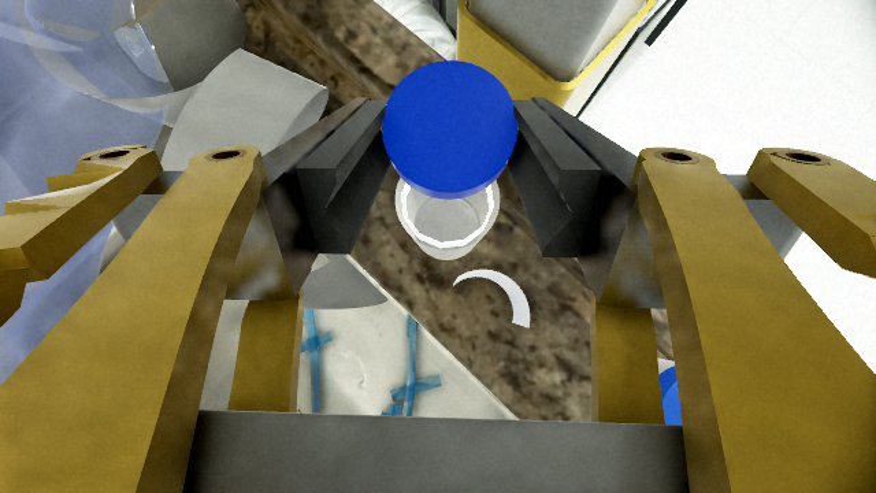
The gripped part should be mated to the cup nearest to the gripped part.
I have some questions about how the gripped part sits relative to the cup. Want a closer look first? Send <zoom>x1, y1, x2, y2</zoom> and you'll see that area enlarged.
<zoom>310, 40, 590, 320</zoom>
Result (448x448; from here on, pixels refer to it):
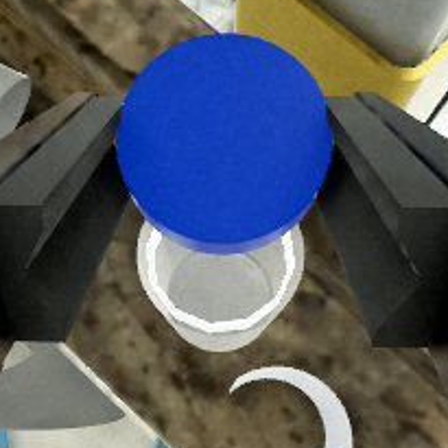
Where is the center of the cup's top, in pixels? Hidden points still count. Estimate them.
(220, 255)
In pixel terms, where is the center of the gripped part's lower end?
(223, 155)
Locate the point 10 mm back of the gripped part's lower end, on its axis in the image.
(223, 136)
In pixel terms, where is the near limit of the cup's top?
(218, 329)
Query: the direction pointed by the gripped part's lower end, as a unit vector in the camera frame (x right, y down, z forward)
[0.03, 0.08, 1.00]
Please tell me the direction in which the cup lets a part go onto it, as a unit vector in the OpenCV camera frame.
[0.02, 0.16, 0.99]
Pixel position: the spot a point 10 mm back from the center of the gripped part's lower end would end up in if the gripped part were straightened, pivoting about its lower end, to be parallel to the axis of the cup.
(224, 132)
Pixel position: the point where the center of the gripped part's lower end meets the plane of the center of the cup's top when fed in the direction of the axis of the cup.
(222, 197)
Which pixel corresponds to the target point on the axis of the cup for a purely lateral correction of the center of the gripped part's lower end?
(220, 224)
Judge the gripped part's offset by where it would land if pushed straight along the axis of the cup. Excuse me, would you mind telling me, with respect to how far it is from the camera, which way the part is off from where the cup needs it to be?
Too far from the camera
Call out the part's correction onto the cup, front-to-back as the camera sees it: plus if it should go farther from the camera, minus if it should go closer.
-16 mm
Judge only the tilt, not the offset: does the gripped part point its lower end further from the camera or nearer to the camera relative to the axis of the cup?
Further
